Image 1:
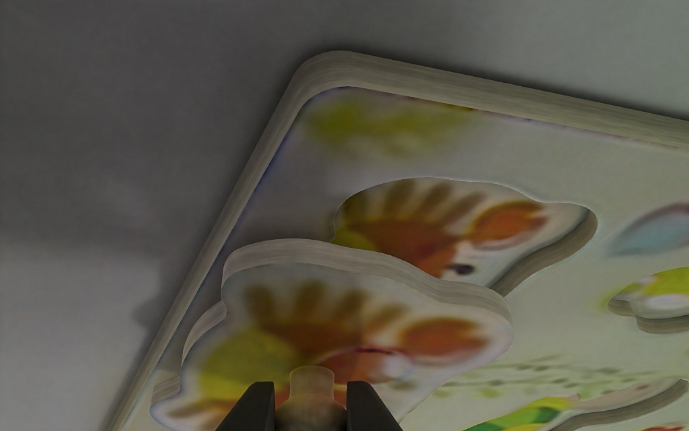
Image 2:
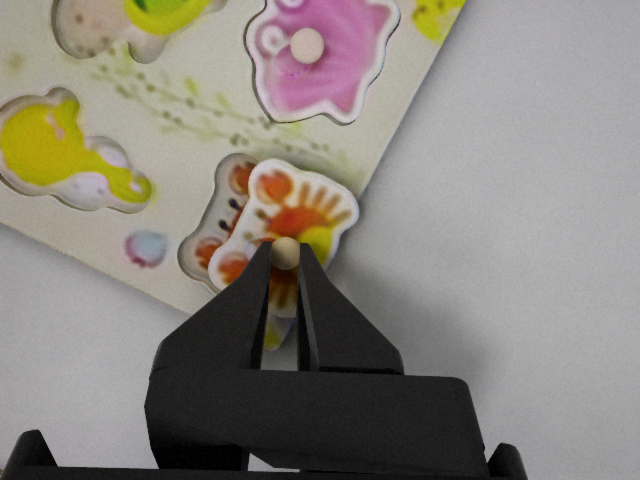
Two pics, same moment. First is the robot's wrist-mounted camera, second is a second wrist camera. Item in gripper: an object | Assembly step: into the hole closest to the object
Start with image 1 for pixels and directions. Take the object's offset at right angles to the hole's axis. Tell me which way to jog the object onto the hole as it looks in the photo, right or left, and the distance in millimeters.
Right, 16 millimeters
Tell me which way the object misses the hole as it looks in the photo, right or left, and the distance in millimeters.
Left, 16 millimeters
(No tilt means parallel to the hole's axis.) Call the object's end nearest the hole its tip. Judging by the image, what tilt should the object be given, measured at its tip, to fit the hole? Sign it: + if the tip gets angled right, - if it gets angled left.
-7°
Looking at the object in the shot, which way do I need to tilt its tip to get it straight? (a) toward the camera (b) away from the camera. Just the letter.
a
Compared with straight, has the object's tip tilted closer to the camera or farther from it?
Farther from the camera.
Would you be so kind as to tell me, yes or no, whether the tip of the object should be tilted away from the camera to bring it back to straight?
No
